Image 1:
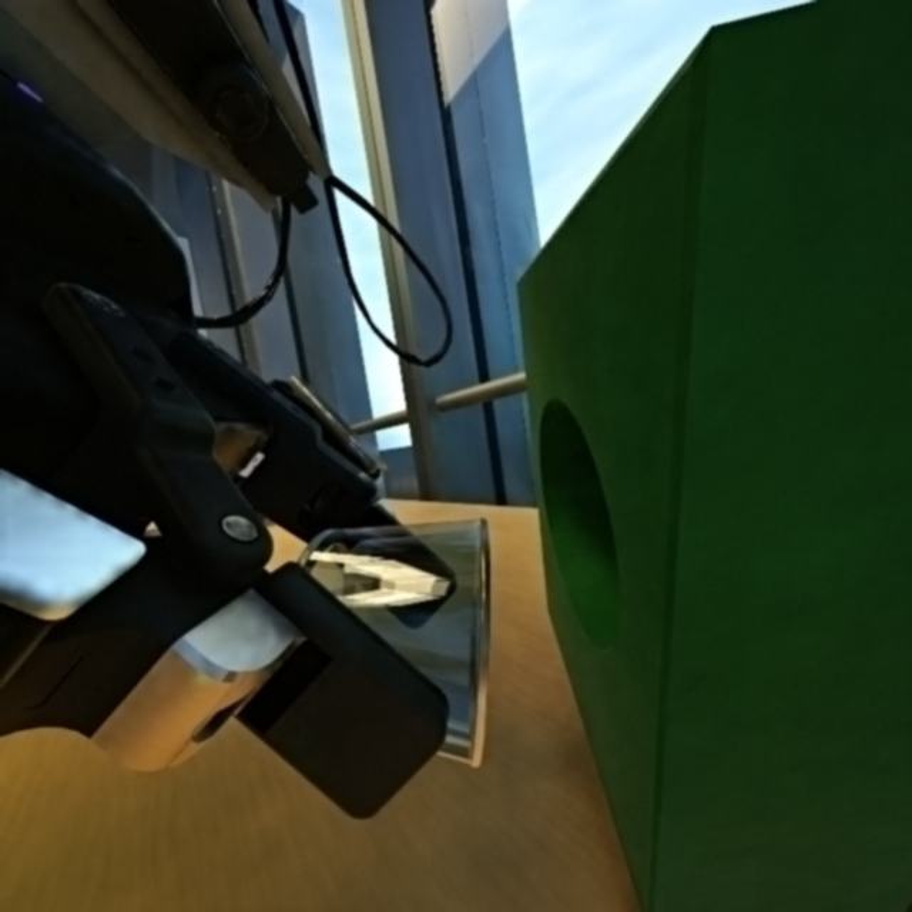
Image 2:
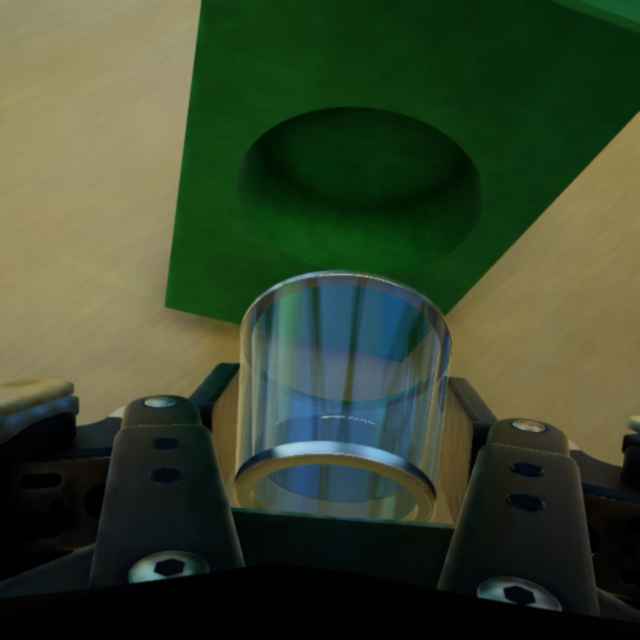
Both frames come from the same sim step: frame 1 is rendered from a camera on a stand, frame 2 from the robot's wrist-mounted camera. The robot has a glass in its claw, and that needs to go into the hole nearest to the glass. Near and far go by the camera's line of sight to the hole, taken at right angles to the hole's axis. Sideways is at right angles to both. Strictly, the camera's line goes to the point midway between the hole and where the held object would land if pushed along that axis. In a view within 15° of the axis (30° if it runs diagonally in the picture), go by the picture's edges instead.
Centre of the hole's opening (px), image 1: (566, 515)
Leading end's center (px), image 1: (481, 623)
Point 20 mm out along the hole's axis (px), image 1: (480, 526)
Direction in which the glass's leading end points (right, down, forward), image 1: [1.00, 0.06, -0.04]
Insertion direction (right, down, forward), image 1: [0.99, -0.15, -0.08]
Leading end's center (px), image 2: (345, 346)
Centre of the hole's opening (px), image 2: (357, 204)
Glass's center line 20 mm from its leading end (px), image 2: (340, 417)
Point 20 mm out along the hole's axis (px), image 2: (349, 278)
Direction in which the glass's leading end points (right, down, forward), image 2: [0.08, -0.74, 0.67]
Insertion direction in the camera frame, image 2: [0.11, -0.86, 0.50]
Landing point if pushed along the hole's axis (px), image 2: (354, 265)
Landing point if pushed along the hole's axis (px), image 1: (580, 612)
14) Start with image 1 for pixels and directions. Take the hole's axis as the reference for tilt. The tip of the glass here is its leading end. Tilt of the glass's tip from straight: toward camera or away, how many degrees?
Away, 6°
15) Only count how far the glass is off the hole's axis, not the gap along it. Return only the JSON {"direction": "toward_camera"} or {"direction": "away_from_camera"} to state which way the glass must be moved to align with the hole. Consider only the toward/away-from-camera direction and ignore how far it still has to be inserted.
{"direction": "toward_camera"}
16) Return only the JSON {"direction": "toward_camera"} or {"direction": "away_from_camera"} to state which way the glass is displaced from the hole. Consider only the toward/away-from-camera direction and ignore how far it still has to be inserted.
{"direction": "away_from_camera"}
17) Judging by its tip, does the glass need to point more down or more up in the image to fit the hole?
up
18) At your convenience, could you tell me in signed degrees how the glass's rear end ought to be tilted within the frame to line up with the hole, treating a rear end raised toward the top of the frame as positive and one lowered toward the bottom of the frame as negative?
-10°
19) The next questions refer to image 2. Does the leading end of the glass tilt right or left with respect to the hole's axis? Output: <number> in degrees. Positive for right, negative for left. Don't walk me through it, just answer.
-1
